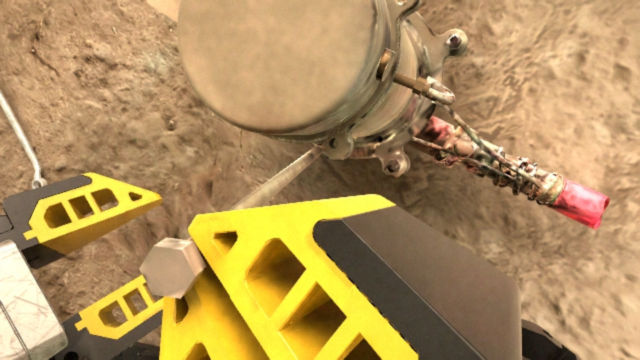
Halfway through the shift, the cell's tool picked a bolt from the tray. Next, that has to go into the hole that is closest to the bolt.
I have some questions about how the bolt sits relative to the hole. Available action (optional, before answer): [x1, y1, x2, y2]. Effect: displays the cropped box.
[260, 100, 360, 200]
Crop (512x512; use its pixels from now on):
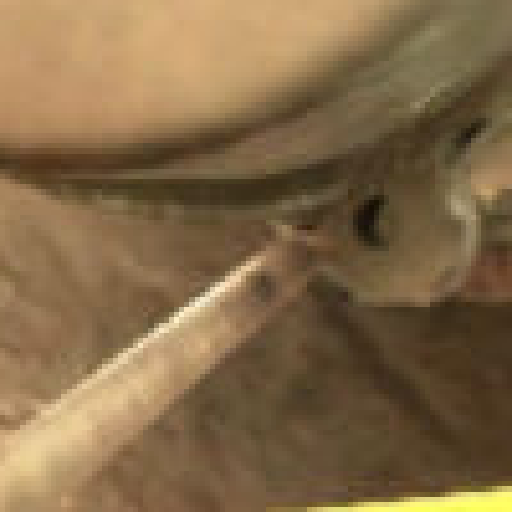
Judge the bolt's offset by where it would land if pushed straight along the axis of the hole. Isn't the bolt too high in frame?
No
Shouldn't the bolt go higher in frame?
Yes
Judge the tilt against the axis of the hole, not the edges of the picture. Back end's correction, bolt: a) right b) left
b
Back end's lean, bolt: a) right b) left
a
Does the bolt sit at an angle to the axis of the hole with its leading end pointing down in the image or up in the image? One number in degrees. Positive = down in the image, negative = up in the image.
-5.0
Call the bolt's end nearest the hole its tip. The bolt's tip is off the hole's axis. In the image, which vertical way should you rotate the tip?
Down
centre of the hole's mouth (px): [380, 223]
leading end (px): [309, 248]
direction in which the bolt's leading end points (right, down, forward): [0.15, -0.19, 0.97]
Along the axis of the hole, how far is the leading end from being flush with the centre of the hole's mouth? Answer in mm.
Unclear when looking along the axis: about 0 to 26 mm. A look from the side would settle it.
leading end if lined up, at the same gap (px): [371, 224]
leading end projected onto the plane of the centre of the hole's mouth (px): [319, 247]
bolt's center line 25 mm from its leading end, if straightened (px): [241, 256]
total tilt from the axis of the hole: 8.7 degrees
